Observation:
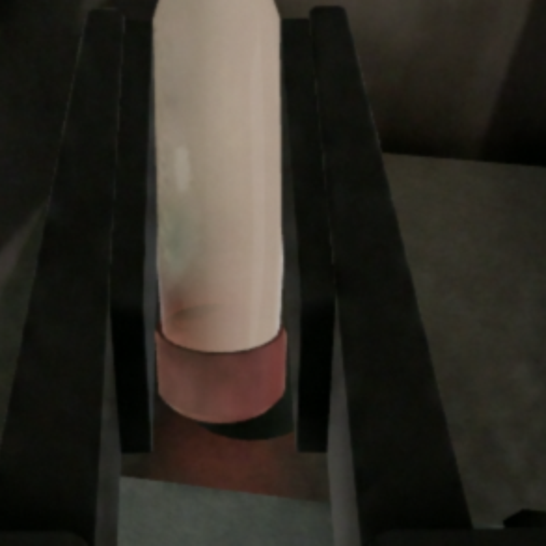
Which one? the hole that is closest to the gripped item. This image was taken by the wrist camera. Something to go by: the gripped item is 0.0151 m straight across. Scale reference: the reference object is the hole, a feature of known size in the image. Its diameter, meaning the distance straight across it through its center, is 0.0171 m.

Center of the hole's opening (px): (250, 390)
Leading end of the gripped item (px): (221, 398)
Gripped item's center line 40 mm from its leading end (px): (216, 67)
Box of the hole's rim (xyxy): [179, 344, 322, 440]
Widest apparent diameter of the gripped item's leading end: 126 px
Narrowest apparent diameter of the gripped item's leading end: 58 px
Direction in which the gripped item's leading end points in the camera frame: [0.02, 0.97, 0.23]
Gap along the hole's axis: 4 mm
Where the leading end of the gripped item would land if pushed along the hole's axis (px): (222, 422)
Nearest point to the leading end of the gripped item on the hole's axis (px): (250, 367)
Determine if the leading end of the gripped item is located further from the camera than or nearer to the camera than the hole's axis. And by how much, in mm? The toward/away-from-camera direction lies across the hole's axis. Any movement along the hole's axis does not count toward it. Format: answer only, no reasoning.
Nearer, 5 mm
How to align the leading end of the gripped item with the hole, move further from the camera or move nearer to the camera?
Further
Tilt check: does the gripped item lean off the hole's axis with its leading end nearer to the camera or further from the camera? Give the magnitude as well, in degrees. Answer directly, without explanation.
Nearer, 15°
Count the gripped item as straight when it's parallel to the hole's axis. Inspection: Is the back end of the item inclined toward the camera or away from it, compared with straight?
The back end is inclined 15° away from the camera.
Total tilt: 15°
